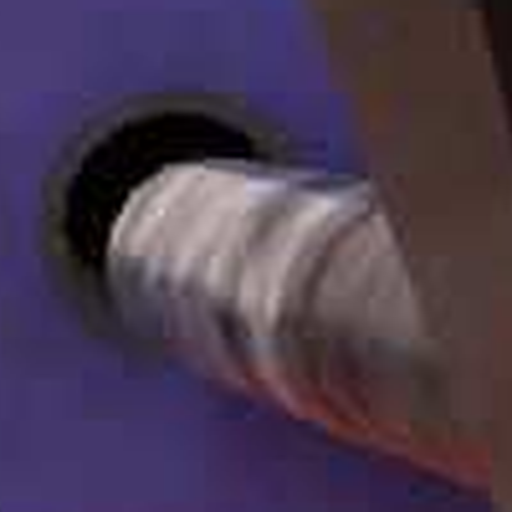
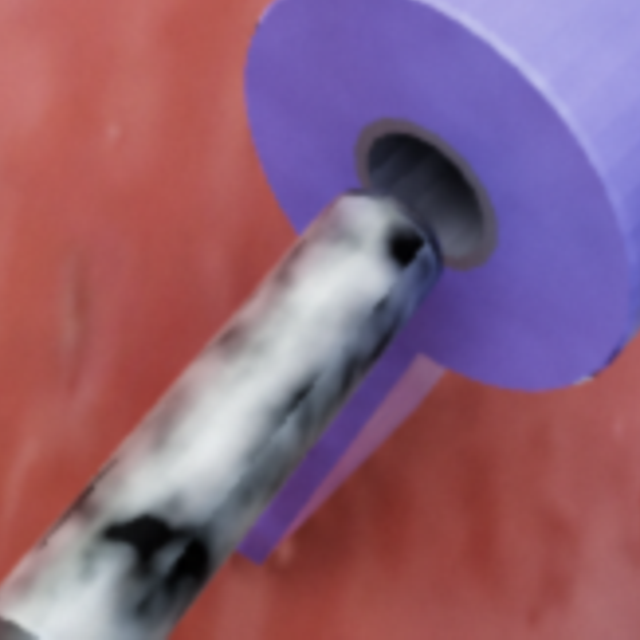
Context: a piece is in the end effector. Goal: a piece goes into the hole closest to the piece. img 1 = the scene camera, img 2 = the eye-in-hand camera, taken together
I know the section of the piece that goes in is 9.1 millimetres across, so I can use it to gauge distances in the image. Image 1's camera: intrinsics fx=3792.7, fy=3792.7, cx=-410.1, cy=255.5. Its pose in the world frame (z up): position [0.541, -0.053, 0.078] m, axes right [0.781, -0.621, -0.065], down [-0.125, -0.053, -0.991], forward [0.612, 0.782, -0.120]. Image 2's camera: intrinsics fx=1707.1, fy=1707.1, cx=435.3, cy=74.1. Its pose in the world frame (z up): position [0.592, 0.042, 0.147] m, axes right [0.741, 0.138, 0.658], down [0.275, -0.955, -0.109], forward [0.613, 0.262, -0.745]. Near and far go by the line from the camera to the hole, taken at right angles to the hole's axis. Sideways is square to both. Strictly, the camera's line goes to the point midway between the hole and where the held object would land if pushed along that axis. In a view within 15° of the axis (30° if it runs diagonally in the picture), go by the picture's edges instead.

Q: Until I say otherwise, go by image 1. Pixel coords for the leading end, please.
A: (204,259)
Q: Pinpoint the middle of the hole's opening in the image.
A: (177,226)
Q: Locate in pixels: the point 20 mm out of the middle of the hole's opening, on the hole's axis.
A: (210,284)
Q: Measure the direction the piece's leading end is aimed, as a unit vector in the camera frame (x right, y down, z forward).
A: [-0.02, -0.05, 1.00]
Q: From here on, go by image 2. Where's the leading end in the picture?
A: (394,230)
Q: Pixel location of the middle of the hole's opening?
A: (424,195)
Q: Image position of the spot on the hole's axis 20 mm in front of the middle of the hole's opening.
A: (227,371)
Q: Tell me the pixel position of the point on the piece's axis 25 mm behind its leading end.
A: (175,500)
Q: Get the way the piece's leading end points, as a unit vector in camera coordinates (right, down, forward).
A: [0.51, -0.59, 0.62]
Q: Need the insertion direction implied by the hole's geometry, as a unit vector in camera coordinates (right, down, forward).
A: [0.61, -0.50, 0.61]
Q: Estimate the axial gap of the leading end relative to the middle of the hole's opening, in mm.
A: 3 mm
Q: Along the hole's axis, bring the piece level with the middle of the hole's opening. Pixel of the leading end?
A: (419,208)
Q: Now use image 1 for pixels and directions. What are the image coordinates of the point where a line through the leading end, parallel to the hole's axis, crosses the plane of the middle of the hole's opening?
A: (200,251)
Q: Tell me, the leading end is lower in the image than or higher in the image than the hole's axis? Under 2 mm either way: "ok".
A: ok
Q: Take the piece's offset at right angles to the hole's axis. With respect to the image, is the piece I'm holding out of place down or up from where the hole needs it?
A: down
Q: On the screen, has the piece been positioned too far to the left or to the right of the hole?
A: It has been positioned too far to the right.
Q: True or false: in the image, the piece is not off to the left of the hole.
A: True
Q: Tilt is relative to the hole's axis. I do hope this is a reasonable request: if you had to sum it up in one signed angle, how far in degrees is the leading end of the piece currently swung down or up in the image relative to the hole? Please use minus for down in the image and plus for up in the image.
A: -4°
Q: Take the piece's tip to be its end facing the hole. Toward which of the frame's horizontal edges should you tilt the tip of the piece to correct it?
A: Toward the top edge
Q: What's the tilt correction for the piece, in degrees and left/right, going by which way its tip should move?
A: 6° right
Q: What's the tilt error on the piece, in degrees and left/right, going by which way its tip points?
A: 6° left
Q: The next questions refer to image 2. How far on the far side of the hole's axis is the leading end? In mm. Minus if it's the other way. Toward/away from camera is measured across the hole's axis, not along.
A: 2
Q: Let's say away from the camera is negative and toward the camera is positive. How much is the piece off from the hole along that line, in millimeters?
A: -2 mm
